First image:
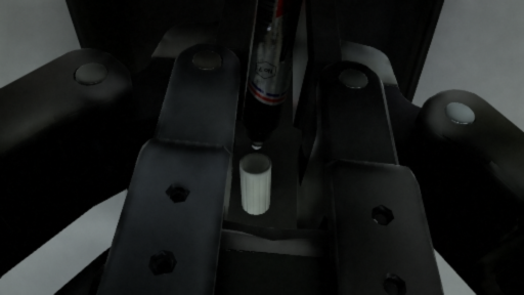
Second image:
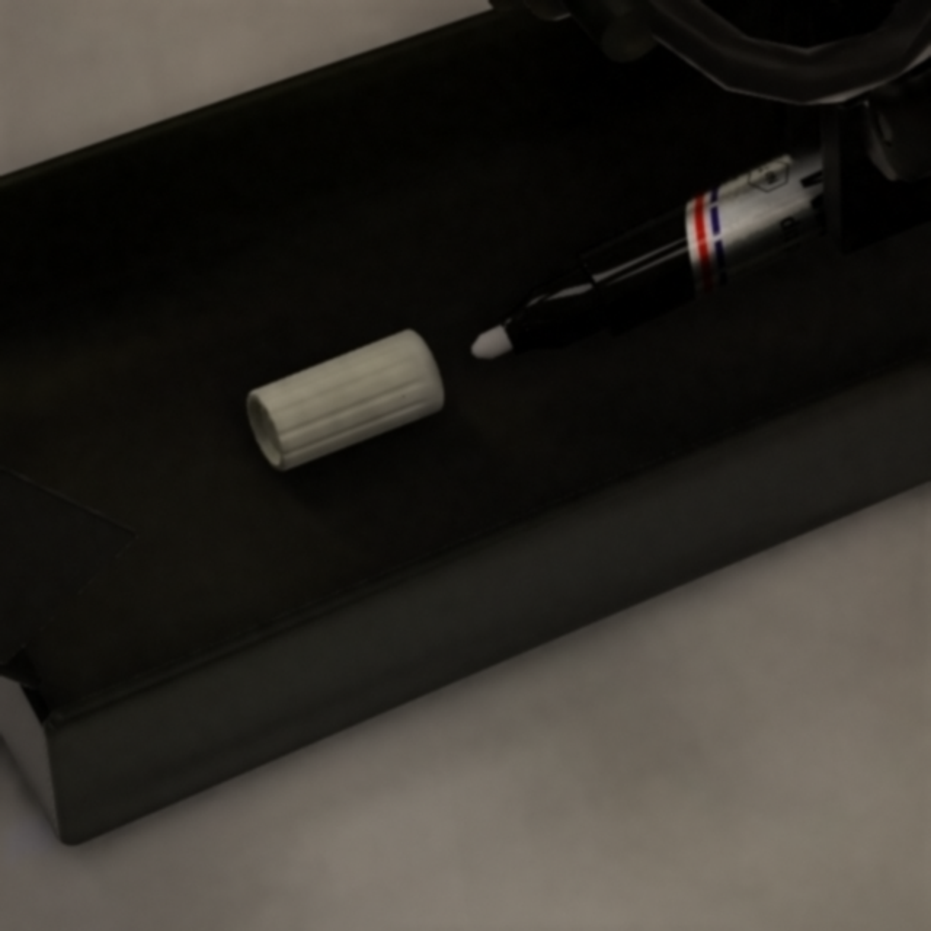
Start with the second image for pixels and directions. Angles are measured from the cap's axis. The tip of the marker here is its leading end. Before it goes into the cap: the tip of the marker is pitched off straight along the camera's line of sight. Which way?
Away from the lens
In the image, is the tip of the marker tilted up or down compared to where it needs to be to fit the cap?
down
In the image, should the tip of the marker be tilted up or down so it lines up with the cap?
up
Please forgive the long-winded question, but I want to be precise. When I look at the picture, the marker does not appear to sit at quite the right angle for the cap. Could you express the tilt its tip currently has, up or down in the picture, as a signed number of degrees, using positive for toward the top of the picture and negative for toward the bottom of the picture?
-4°
